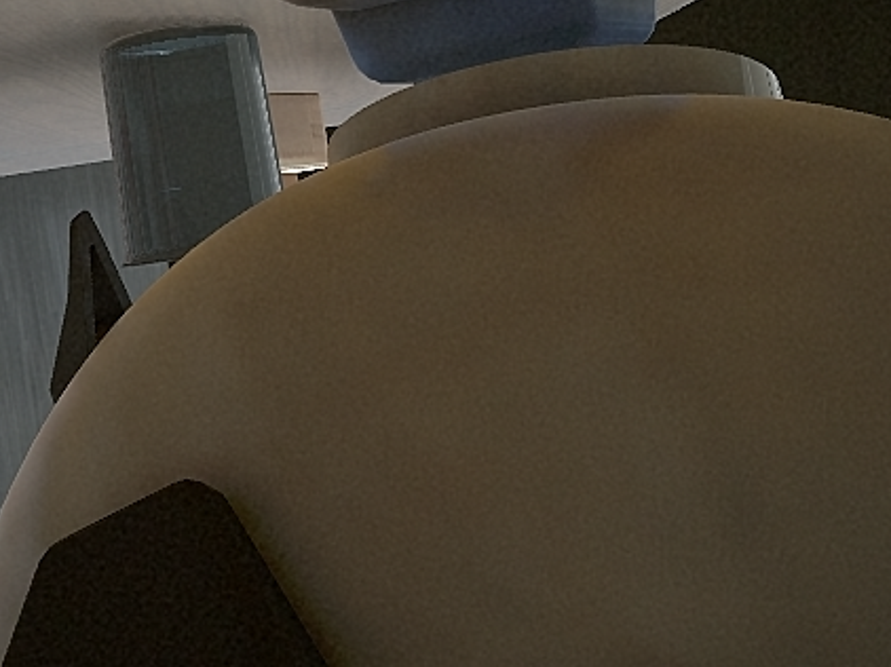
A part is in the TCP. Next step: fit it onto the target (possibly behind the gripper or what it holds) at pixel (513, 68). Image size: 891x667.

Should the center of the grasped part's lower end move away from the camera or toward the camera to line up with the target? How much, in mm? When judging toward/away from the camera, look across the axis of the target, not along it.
Can't tell exactly from this view: somewhere between 8.0 mm toward and 5.0 mm away. I'd look again from closer, or from another side.
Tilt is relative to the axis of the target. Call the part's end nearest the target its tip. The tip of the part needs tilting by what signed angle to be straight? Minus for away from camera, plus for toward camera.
+14.8°
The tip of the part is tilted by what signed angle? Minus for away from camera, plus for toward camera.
-14.8°
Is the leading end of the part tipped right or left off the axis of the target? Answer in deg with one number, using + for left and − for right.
-1.0
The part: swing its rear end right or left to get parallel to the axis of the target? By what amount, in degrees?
Right, 1.0 degrees
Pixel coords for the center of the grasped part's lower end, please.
(549, 129)
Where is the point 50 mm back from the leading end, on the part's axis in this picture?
(611, 551)
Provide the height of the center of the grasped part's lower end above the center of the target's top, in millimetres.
8.3 mm
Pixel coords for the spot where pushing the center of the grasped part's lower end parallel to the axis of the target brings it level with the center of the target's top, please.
(538, 63)
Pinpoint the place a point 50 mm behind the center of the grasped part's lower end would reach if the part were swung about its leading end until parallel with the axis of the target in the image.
(614, 534)
